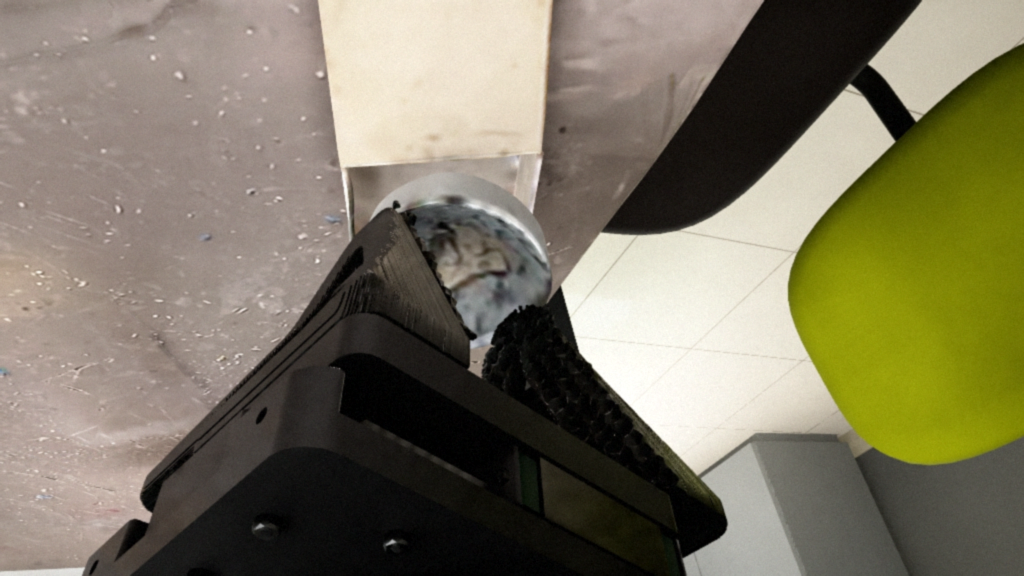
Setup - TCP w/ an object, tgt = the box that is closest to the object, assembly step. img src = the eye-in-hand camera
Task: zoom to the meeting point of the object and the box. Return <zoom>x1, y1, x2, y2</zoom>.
<zoom>250, 0, 690, 440</zoom>
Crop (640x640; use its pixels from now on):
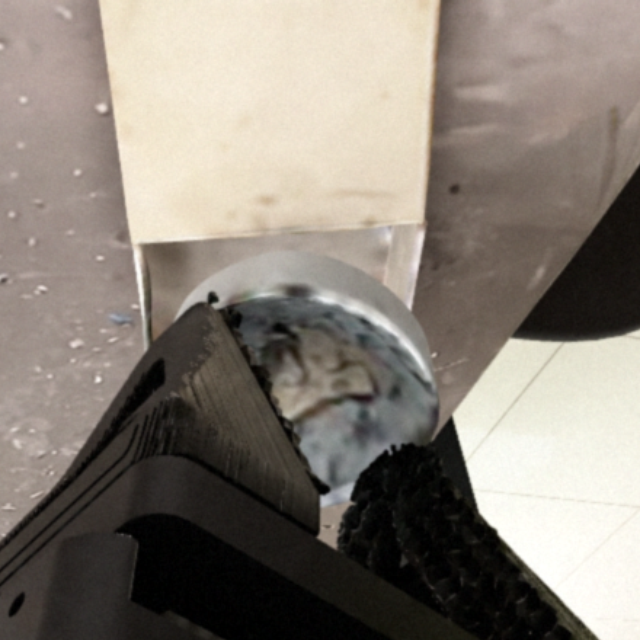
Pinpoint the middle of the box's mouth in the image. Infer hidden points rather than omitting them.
(279, 326)
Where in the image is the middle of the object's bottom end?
(306, 359)
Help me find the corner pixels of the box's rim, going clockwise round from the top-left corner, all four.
(139, 242), (418, 223), (390, 393), (159, 415)
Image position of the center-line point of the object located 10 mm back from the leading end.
(301, 397)
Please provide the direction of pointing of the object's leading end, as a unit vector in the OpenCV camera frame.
[0.04, -0.71, 0.71]
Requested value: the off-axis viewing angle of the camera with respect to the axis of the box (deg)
50°
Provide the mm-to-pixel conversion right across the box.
5.1
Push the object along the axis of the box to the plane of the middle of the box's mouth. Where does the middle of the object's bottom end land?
(293, 294)
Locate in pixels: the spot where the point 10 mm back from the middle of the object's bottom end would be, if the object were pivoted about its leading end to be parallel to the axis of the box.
(314, 402)
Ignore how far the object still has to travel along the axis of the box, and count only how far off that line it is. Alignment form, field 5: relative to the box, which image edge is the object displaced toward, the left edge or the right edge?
Right edge
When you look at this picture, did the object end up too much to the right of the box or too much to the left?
right
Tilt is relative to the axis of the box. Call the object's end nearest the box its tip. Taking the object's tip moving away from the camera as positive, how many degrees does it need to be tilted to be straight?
-11°
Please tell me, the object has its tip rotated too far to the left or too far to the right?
Too far to the right.
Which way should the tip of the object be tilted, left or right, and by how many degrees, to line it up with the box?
Left, 12 degrees
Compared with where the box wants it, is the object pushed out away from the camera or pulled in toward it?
Pulled in
